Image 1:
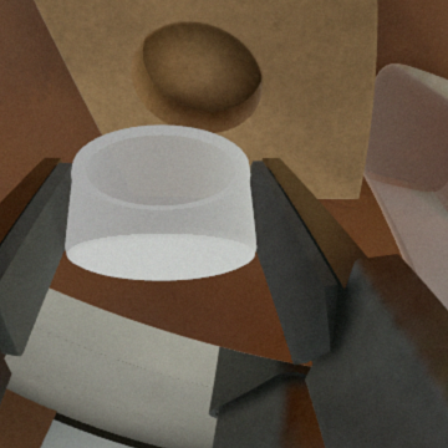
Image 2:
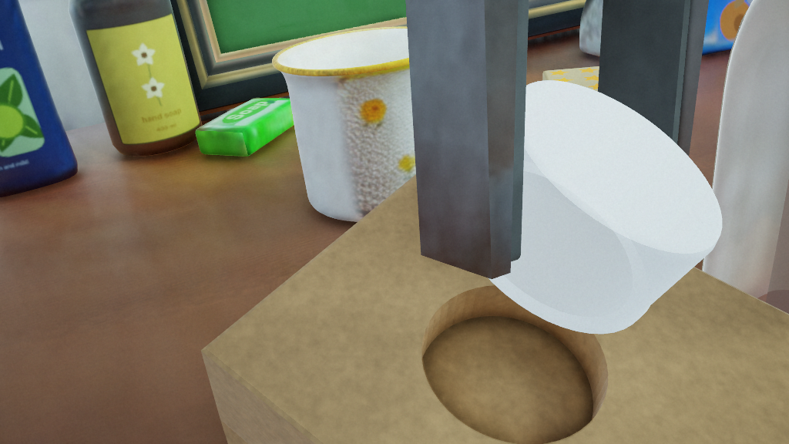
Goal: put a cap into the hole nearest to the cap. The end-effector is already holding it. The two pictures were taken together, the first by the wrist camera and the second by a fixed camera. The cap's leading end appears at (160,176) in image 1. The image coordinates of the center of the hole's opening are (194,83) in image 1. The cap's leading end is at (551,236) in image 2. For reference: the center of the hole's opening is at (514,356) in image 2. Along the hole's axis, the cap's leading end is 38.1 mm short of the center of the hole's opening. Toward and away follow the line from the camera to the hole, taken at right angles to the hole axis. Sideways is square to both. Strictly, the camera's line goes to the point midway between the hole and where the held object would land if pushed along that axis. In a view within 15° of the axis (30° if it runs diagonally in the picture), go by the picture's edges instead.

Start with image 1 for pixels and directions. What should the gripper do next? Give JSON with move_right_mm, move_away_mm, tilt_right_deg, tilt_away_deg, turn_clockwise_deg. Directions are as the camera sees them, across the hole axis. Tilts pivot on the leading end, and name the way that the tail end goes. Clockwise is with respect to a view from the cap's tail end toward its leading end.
{"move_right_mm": 0.1, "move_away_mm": -0.1, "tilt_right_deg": -18, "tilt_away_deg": -9, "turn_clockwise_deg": 0}
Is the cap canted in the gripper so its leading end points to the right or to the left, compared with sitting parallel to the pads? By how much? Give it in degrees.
1° left
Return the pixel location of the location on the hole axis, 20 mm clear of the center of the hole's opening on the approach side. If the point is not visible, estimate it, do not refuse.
(179,125)
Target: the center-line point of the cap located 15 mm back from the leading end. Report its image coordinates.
(160,240)
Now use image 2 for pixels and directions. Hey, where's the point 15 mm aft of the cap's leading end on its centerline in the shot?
(600,179)
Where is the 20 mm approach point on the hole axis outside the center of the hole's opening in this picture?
(531,299)
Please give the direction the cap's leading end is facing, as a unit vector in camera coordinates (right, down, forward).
[-0.38, 0.65, 0.66]
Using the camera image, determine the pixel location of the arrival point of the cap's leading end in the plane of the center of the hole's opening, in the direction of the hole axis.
(513,357)
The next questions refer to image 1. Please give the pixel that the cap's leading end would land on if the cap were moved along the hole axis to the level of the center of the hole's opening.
(194,83)
